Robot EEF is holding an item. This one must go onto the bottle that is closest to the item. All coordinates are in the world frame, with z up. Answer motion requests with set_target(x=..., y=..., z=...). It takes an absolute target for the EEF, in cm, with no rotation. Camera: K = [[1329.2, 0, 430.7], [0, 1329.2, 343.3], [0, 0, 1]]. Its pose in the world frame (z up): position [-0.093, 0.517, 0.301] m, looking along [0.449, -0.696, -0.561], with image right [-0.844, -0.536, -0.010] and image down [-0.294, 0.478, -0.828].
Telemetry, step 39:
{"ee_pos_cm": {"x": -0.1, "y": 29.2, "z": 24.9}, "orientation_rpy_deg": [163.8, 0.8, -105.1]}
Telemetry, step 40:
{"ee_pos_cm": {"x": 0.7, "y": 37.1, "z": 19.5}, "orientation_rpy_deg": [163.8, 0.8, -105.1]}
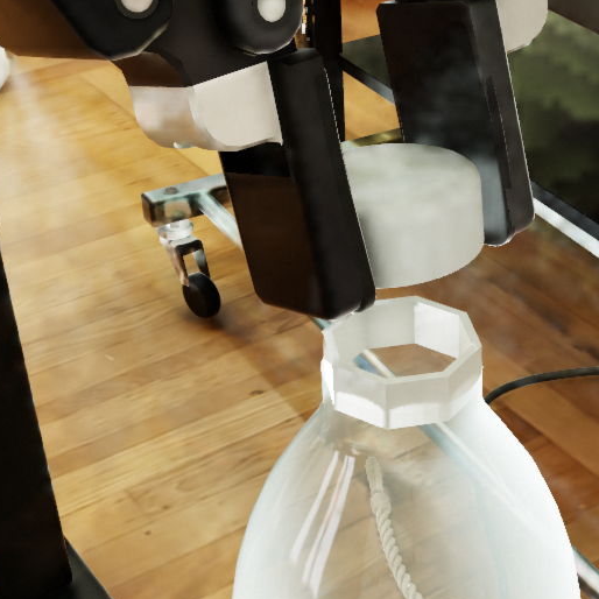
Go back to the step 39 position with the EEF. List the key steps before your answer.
Now at {"x": 0.7, "y": 37.1, "z": 19.5}
Move by {"x": -0.8, "y": -7.9, "z": 5.4}
x: 0.7 - 0.8 = -0.1
y: 37.1 - 7.9 = 29.2
z: 19.5 + 5.4 = 24.9
Final answer: set_target(x=-0.1, y=29.2, z=24.9)
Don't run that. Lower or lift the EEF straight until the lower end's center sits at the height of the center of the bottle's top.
set_target(x=0.7, y=37.1, z=18.4)
